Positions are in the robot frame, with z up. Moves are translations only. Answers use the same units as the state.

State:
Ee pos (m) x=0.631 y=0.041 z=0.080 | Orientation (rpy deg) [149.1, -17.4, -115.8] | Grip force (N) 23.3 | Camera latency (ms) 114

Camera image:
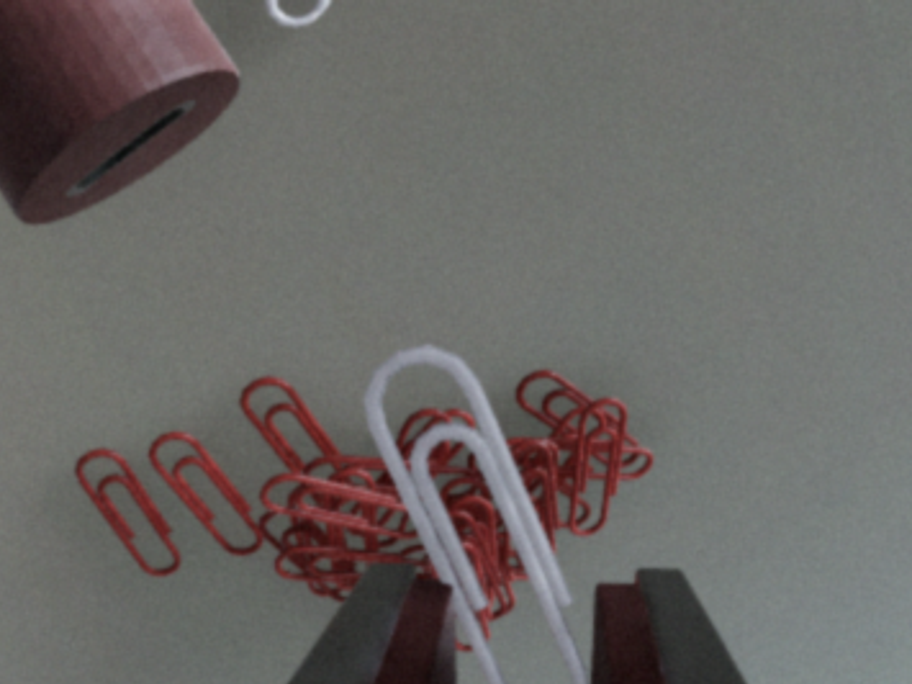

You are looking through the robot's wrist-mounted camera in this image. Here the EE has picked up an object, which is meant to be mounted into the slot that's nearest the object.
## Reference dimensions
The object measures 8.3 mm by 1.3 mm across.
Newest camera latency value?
114 ms

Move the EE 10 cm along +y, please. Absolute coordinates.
x=0.631 y=0.141 z=0.080
